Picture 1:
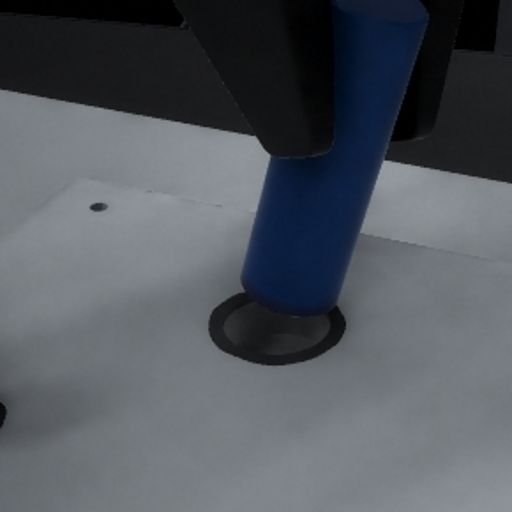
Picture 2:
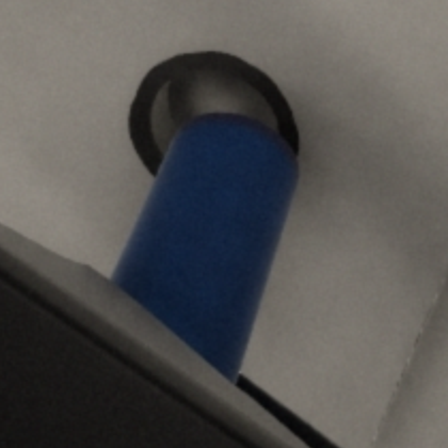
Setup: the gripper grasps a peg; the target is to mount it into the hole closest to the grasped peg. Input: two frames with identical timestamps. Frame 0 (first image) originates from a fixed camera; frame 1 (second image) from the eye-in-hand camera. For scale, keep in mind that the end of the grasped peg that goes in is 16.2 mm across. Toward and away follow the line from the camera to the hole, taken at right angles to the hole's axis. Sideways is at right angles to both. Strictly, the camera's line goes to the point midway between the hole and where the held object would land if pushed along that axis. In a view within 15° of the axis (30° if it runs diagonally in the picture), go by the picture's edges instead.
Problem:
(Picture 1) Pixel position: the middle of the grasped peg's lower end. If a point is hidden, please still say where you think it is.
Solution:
(289, 288)

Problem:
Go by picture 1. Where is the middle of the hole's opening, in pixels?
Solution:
(277, 323)

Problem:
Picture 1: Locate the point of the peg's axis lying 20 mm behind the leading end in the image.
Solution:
(320, 183)

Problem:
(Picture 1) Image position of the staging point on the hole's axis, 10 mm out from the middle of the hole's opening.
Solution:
(276, 270)

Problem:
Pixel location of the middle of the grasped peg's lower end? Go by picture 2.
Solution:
(235, 160)

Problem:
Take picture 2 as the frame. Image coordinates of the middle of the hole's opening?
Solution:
(212, 132)

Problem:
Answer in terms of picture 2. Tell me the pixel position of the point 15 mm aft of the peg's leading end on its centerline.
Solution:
(201, 249)

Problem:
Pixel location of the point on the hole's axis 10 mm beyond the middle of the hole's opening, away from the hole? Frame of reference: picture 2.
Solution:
(189, 169)

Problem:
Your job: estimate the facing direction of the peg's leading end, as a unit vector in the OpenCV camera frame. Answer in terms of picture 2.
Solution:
[0.30, -0.69, 0.66]

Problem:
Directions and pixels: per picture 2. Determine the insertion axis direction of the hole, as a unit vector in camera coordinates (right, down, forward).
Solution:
[0.31, -0.49, 0.82]

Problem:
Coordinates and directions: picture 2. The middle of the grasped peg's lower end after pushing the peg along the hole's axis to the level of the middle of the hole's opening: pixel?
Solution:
(243, 145)

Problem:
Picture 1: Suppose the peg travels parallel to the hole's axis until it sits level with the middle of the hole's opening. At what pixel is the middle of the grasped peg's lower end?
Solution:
(289, 309)

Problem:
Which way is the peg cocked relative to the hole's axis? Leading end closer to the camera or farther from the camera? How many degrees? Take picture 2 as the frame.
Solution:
13.0° closer

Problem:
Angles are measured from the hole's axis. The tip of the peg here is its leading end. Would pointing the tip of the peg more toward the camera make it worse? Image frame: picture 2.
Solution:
Yes

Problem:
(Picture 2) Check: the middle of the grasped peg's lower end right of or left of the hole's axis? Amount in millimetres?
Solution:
4.2 mm right

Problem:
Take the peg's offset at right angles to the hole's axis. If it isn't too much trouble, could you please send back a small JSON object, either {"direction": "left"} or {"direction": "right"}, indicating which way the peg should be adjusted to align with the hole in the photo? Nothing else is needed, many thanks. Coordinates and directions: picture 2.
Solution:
{"direction": "left"}
